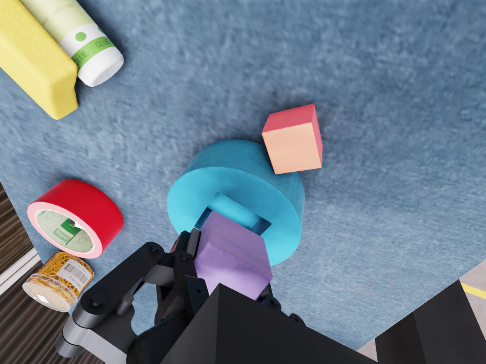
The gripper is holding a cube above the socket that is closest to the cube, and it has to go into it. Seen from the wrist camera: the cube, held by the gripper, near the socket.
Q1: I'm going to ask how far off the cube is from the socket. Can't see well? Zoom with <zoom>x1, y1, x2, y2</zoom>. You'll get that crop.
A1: <zoom>140, 170, 300, 330</zoom>
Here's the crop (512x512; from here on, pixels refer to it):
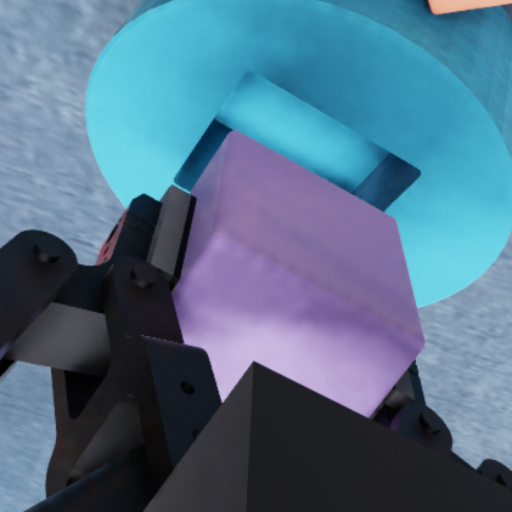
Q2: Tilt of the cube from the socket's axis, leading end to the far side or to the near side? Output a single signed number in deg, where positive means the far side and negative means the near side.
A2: 24
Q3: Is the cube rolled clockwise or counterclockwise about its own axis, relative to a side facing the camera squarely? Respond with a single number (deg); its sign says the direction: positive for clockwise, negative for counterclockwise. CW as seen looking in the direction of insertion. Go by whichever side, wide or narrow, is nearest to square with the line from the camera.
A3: 29
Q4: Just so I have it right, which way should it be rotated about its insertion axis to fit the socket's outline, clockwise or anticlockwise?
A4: Anticlockwise
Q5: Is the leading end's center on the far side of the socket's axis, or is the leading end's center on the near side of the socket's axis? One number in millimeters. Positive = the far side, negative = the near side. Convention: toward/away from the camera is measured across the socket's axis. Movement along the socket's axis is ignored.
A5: -1.1
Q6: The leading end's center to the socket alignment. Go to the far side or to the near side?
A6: Far side
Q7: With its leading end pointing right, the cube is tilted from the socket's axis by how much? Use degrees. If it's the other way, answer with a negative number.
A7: -10
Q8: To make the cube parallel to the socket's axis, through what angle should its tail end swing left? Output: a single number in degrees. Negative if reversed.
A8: 10
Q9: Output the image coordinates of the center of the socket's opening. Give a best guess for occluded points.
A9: (290, 177)
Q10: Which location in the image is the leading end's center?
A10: (263, 249)
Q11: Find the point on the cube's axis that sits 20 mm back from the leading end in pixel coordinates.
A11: (261, 294)
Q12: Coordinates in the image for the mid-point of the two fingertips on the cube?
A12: (262, 281)
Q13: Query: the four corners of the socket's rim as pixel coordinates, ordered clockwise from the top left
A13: (247, 68), (424, 172), (325, 268), (171, 181)
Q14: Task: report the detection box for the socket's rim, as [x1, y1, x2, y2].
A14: [171, 68, 424, 268]
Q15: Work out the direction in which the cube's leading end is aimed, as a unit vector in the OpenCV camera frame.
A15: [-0.05, -0.30, 0.95]
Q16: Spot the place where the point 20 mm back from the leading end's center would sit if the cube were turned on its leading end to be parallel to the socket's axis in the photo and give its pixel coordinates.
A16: (238, 313)
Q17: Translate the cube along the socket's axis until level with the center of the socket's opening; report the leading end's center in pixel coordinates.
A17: (293, 175)
